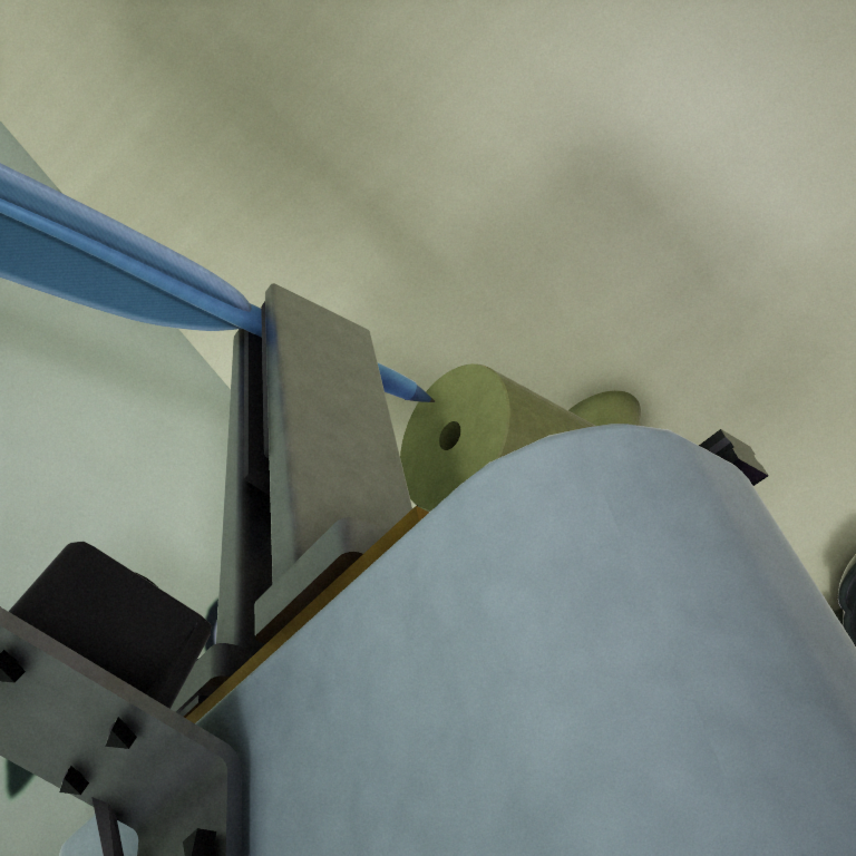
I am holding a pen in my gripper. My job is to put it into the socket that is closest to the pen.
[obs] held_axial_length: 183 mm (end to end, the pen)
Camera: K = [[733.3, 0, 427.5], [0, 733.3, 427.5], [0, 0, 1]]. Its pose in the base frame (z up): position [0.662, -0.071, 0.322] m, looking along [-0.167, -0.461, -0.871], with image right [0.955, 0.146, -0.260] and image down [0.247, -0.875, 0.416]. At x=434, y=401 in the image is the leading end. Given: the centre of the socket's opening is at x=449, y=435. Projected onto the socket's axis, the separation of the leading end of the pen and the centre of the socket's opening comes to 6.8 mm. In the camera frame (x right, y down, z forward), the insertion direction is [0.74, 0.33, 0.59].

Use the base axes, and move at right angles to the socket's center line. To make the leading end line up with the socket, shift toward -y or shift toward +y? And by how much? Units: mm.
5.2 mm -y
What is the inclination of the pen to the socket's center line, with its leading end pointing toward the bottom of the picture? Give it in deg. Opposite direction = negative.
-1
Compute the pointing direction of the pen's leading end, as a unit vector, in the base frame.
[0.74, -0.41, -0.53]
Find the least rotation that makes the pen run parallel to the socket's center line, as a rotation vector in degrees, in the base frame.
[0, 4, -3]
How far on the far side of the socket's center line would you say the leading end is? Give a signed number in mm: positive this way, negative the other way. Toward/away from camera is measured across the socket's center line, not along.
4.6
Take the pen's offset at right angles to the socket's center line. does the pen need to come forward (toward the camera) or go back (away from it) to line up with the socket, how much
forward, 4.6 mm
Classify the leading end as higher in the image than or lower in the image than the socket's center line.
higher
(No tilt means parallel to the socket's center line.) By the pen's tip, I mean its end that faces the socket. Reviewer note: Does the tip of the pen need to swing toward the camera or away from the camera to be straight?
The tip needs to swing 5° away from the camera.
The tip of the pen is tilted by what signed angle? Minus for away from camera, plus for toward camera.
+5°
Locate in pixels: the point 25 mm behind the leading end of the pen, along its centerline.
x=363, y=370
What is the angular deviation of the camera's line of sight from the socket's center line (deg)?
52
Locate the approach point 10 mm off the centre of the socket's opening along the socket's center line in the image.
x=424, y=424
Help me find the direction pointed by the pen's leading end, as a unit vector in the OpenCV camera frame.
[0.79, 0.32, 0.53]
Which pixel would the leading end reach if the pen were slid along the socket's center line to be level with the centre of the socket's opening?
x=451, y=409
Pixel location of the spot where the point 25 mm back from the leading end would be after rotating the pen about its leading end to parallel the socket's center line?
x=367, y=369
